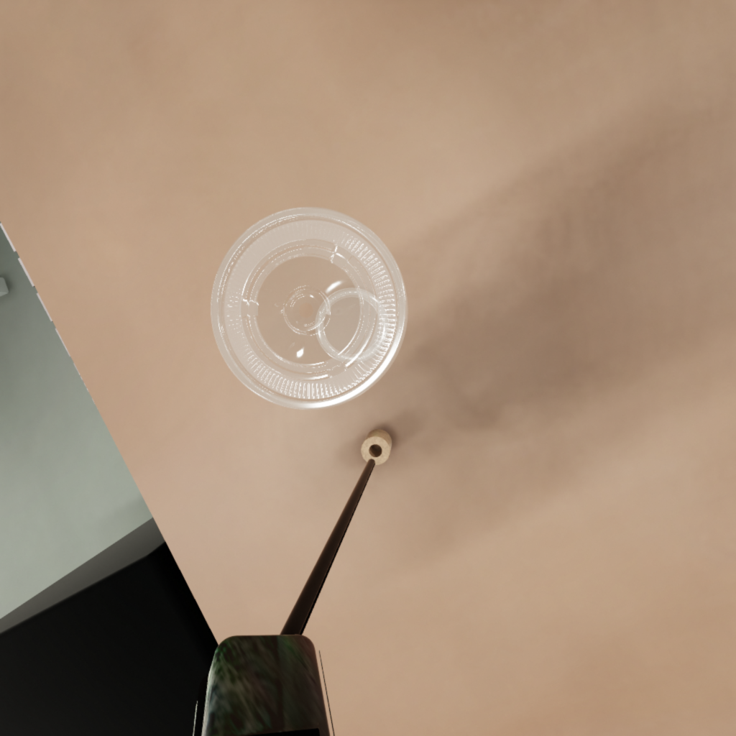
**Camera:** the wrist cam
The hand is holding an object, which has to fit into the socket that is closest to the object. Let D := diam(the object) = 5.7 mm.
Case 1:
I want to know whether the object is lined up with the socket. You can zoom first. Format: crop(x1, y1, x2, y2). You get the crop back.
crop(330, 410, 430, 510)
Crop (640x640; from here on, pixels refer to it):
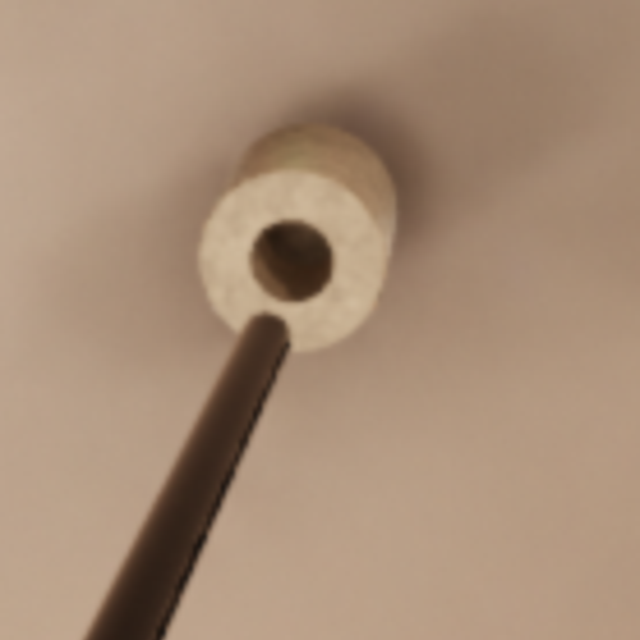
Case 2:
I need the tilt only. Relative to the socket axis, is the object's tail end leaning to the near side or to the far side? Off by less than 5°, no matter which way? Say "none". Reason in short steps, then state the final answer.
If it were straight, the object would be seen about 19° from end-on
It's seen about 19° from end-on
Its tail end leans 19 - 19 = 0°
So: none
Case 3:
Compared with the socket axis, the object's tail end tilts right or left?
left
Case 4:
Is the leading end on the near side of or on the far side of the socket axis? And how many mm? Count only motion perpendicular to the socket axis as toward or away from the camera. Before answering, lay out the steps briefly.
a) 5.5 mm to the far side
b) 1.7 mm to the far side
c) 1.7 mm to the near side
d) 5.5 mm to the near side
Leading end at (266, 337), socket at (291, 261)
Gap along the axis ≈ 35.5 mm
Pushed straight in, it lands at (296, 249)
Its miss has a component of 12.7 px to the near side
Scale that way ≈ 7.44 px/mm
Offset = 12.7 / 7.44 = 1.7 mm
So: c
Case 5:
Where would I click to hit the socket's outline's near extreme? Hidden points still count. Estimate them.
(305, 222)
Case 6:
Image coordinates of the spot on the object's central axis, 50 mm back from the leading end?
(192, 495)
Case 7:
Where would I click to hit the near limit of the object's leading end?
(274, 314)
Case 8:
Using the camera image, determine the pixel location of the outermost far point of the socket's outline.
(278, 300)
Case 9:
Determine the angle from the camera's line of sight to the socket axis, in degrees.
17°
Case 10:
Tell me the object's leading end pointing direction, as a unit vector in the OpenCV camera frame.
[0.15, -0.04, 0.99]
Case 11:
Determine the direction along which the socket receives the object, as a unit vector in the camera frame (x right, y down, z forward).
[0.12, -0.06, 0.99]
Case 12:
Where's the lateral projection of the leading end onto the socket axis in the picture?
(261, 350)
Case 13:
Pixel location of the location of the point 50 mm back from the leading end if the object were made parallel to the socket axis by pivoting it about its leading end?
(207, 509)
